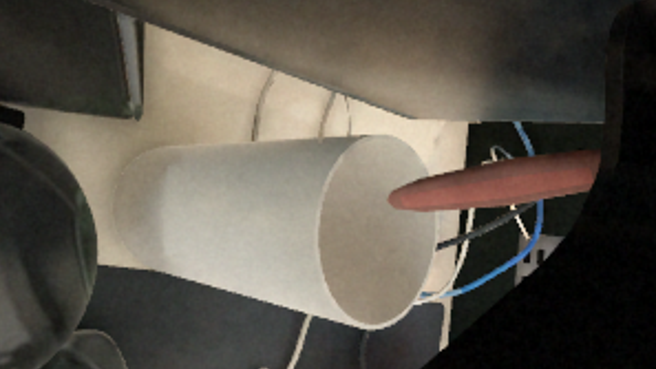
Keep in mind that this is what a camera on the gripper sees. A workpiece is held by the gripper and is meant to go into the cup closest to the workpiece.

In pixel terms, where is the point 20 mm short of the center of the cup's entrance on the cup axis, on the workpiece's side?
(427, 237)
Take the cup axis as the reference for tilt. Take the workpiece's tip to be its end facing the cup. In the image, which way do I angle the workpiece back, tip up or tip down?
Tip up
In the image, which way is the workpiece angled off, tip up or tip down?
Tip down
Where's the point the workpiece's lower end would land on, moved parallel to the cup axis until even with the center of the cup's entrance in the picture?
(360, 198)
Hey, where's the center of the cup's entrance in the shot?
(384, 232)
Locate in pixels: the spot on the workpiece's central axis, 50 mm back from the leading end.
(521, 180)
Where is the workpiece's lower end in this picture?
(388, 200)
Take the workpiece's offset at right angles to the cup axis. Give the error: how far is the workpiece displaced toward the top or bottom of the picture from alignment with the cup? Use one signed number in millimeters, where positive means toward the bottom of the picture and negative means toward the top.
-11.8 mm
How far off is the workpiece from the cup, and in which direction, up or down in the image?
11.8 mm up
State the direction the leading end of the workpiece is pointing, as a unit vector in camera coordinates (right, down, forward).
[-0.81, 0.10, 0.58]
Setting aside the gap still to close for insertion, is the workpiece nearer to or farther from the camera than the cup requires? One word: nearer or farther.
nearer
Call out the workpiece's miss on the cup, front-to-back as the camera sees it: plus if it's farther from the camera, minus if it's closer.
-15.1 mm
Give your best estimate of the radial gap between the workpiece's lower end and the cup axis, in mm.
19.2 mm
